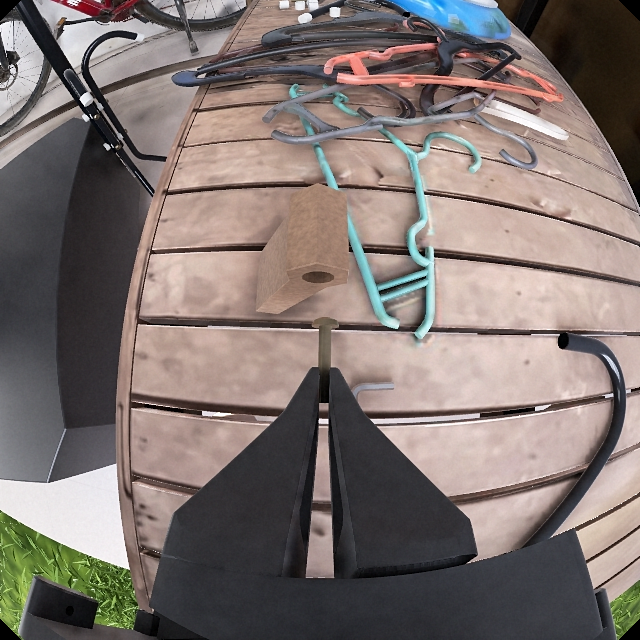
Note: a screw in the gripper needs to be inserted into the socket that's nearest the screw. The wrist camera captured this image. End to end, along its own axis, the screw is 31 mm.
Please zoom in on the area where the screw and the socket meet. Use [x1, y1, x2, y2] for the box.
[220, 240, 410, 430]
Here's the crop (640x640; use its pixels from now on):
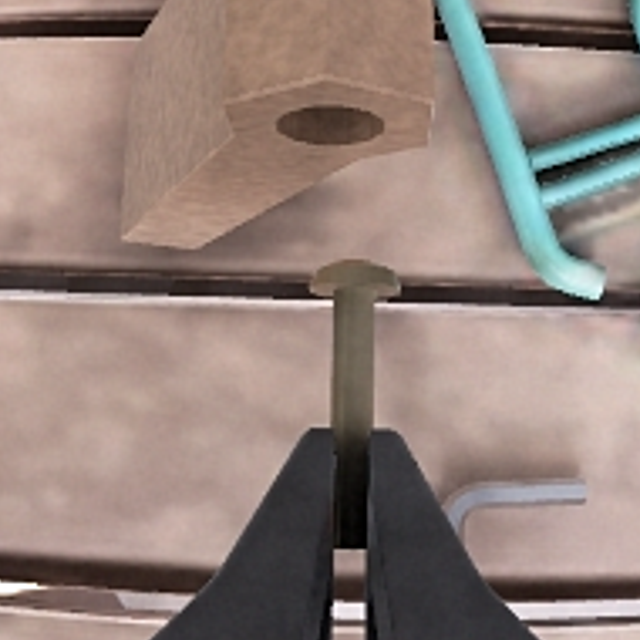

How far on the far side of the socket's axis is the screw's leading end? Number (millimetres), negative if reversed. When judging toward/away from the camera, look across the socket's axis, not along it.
3

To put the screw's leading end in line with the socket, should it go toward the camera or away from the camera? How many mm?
Toward, 3 mm
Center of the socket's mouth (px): (330, 126)
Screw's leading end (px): (355, 264)
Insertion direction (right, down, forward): [0.01, -0.97, 0.23]
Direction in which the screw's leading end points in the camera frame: [0.02, -0.98, 0.21]
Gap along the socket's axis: 15 mm
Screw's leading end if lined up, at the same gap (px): (328, 257)
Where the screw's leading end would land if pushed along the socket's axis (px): (355, 136)
